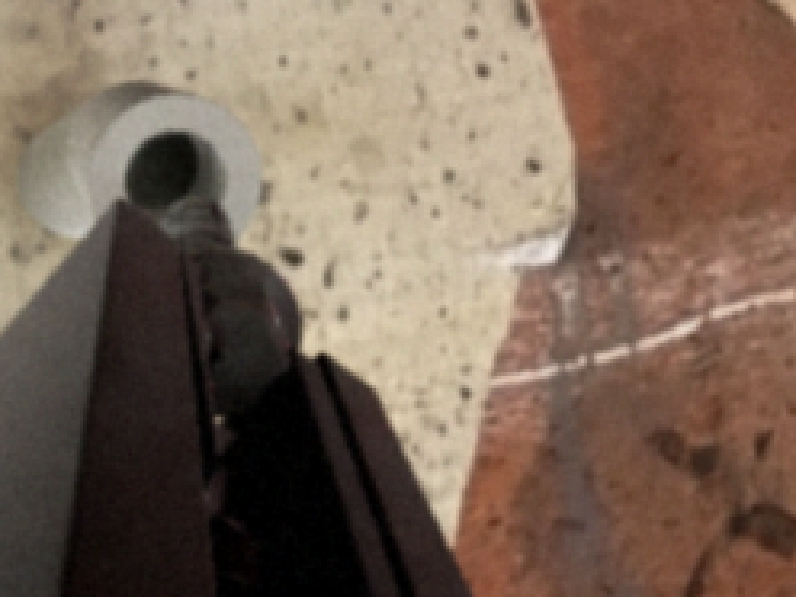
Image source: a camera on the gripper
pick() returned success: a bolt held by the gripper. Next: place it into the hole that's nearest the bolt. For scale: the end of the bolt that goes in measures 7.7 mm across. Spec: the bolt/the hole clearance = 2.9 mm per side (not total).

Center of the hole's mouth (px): [176, 181]
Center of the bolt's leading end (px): [195, 228]
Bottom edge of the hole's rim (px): [176, 231]
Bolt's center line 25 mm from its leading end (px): [210, 308]
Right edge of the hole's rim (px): [226, 180]
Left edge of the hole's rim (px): [124, 181]
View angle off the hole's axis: 11 degrees
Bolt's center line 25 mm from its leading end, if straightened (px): [240, 270]
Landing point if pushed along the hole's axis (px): [163, 199]
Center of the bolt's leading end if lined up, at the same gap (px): [209, 207]
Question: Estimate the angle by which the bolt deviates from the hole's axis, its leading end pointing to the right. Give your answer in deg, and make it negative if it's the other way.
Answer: 6
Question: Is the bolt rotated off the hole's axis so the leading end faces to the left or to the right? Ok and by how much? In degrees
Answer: Right, 6 degrees
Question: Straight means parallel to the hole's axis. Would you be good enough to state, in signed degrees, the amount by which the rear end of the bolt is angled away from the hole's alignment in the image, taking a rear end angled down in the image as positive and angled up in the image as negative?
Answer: +8°
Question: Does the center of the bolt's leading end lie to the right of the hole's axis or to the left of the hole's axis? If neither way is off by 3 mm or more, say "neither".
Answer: neither
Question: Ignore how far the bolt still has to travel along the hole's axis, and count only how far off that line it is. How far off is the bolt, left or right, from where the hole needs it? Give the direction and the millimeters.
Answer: 2 mm left
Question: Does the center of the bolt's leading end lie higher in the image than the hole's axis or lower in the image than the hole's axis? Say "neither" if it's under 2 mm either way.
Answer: Lower
